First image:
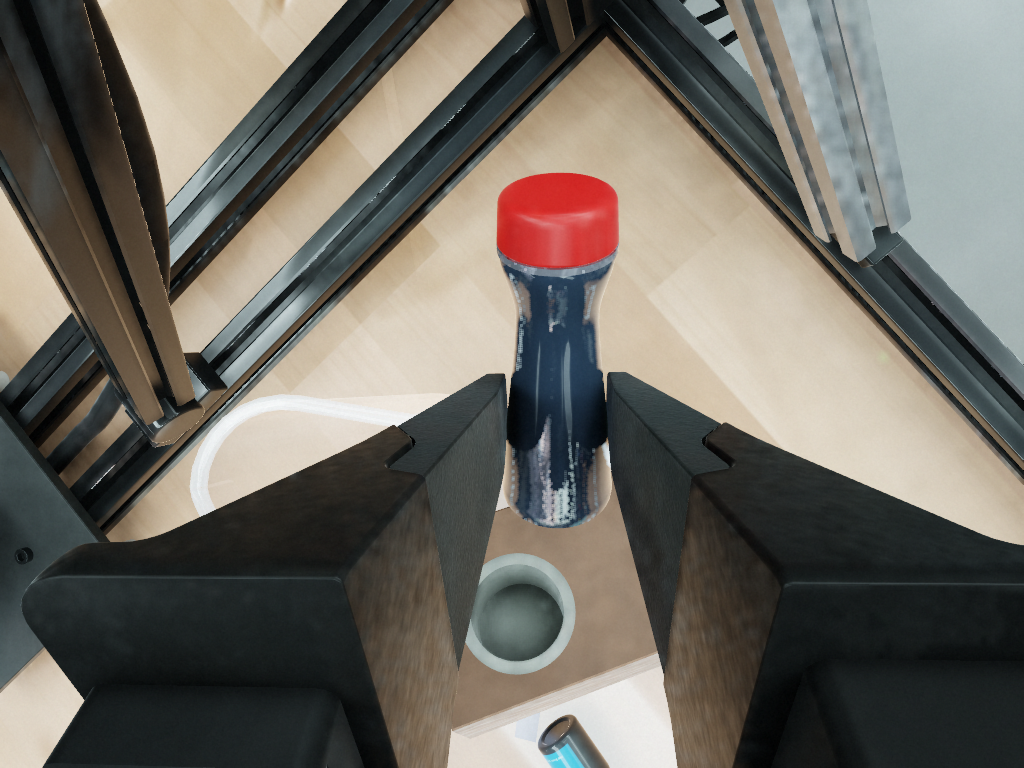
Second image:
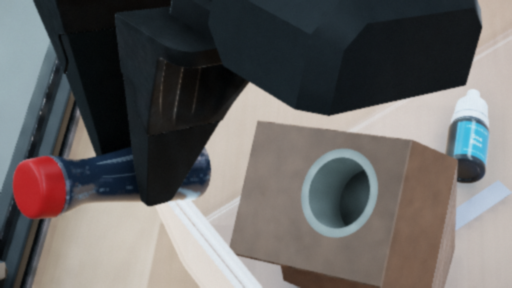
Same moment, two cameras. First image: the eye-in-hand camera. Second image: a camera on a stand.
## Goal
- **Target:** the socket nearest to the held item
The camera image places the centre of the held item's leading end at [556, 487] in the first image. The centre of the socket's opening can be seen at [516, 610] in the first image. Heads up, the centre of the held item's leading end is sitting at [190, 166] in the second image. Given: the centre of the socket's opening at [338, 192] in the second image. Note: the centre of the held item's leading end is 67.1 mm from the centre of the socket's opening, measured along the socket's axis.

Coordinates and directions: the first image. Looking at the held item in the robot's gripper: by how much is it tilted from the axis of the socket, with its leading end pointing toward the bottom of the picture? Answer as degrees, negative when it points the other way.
20

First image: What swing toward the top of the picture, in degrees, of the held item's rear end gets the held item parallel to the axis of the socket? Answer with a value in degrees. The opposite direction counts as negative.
-20

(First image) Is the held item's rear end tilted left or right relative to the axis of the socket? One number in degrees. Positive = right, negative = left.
2

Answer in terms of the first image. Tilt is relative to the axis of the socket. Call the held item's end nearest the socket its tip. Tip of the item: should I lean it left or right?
Right.

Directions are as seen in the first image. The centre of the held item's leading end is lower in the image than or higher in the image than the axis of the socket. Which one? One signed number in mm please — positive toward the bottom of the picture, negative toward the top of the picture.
-10

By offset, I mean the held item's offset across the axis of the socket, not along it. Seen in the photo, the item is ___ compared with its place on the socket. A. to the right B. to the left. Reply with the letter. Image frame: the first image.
A

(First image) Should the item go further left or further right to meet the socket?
left
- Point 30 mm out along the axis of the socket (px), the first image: [508, 583]
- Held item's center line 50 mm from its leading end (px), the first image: [557, 270]
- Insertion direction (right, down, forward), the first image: [0.08, 0.53, 0.85]
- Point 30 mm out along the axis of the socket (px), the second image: [293, 177]
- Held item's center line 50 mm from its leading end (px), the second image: [63, 184]
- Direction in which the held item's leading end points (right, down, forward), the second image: [0.73, -0.10, 0.68]
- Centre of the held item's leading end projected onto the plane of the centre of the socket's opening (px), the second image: [302, 200]
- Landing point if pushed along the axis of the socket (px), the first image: [560, 576]
